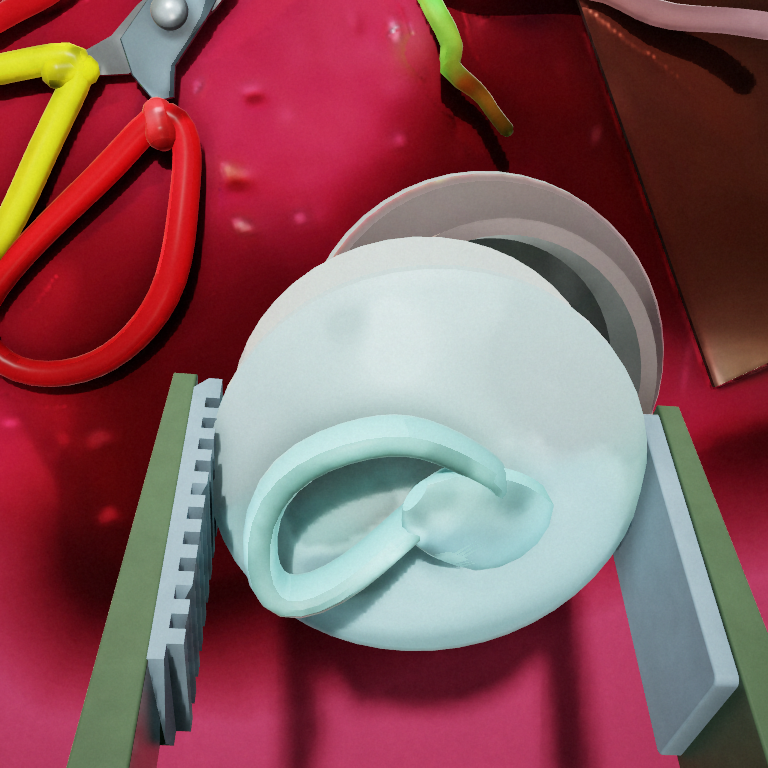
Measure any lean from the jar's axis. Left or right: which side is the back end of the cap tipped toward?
Right
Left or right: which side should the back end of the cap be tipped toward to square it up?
Left
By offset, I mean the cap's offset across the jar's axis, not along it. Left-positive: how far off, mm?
17 mm
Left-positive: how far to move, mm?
-17 mm
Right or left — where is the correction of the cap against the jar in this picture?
Right
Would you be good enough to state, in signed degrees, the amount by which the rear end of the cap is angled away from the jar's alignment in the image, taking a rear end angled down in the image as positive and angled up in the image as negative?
+18°
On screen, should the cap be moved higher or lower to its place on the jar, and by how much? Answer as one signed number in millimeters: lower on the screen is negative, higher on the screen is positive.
+6 mm
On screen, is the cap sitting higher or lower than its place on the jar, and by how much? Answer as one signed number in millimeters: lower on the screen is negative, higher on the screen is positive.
-6 mm
